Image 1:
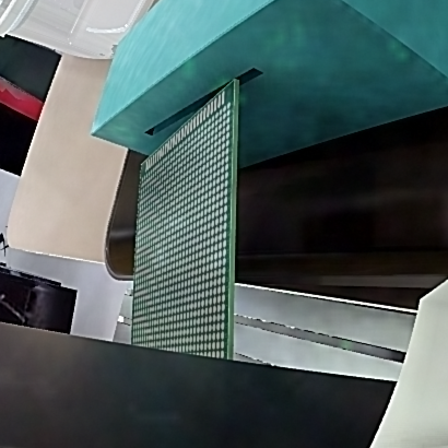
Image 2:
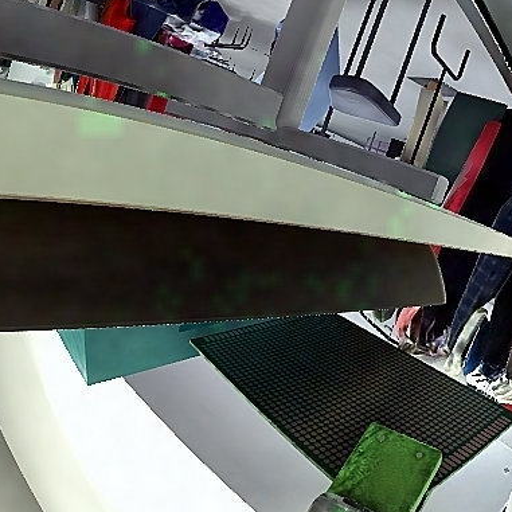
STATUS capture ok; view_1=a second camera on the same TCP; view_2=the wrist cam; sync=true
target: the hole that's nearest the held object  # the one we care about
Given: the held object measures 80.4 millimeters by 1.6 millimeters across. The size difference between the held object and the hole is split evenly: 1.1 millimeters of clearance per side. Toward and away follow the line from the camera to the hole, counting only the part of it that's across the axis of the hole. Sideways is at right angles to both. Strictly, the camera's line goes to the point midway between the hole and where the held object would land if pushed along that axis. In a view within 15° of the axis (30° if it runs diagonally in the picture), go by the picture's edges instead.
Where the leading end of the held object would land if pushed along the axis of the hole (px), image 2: (252, 314)
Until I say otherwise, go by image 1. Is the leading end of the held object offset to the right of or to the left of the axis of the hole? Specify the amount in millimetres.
2.4 mm left
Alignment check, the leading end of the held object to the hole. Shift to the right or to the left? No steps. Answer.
Right
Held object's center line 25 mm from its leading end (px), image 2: (293, 344)
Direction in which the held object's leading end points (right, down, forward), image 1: [0.01, -0.99, 0.17]
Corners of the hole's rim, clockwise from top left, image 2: (179, 325), (308, 295), (306, 301), (178, 332)
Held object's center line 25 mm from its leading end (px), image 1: (178, 192)
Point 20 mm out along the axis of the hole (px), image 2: (276, 331)
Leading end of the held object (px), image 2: (263, 323)
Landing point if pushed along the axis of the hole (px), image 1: (187, 106)
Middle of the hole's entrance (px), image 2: (250, 312)
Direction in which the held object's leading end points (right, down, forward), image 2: [-0.63, -0.33, 0.70]
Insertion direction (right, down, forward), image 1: [0.18, -0.97, 0.13]
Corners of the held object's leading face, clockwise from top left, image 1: (141, 164), (234, 78), (239, 79), (144, 164)
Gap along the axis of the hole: 9.0 mm
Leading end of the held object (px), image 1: (181, 128)
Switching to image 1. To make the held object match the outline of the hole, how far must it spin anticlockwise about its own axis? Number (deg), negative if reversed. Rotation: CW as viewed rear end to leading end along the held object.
-3.8
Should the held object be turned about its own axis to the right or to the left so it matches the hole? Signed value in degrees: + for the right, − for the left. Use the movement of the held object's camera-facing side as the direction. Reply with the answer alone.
3.8
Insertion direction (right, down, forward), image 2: [-0.70, -0.42, 0.57]
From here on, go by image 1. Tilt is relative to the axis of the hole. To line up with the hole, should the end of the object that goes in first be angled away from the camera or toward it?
toward
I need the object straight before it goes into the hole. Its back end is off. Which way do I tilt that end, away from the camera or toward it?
Away from the camera.
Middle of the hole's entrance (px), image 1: (193, 107)
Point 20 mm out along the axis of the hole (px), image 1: (181, 156)
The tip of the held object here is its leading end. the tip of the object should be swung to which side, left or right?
right
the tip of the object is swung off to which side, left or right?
left
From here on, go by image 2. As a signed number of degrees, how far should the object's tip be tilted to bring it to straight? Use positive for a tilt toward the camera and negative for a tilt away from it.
+10.0°
